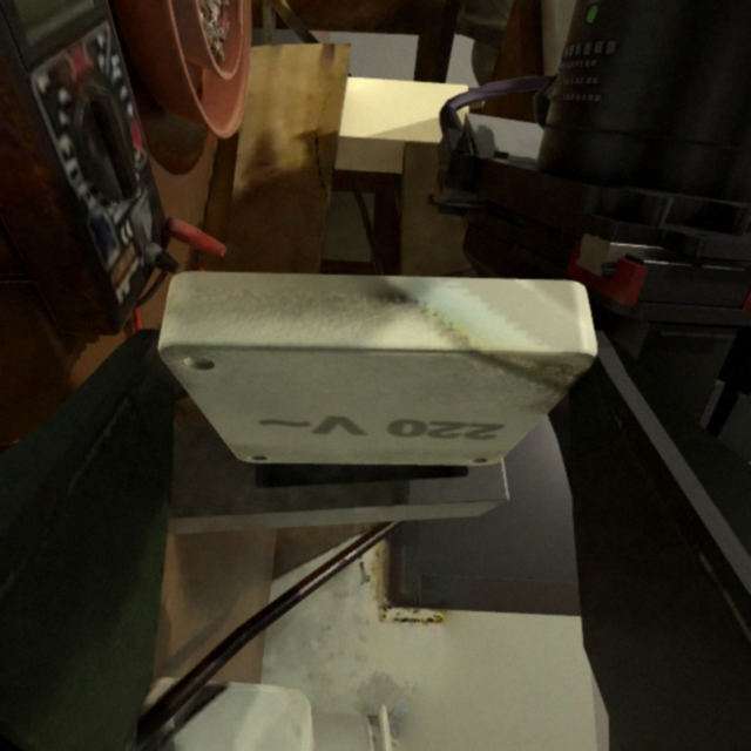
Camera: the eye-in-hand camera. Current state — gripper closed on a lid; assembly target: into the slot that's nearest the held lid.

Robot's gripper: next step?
Swing the lid's tail end 3° toward the bottom of the picture, pivoting on its leading end. Twist it 4° counterclockwise, as seen from its tail end. Shift the lid 2.0 mm left and 3.3 mm toward the top of the picture. Then slide it straight in.
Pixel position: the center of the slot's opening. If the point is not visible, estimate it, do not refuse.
[361, 459]
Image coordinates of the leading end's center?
[369, 441]
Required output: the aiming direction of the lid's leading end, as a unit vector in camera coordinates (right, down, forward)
[-0.04, 0.41, 0.91]
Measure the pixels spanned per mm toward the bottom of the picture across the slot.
2.5
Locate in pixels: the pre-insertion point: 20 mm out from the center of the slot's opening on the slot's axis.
[362, 447]
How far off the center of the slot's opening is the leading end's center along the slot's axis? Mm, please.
Unclear from nearly end-on: probably 30 to 52 mm. A look from the side would settle it.
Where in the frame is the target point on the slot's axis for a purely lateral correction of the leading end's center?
[363, 431]
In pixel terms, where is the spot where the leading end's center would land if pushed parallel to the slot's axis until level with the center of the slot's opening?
[366, 467]
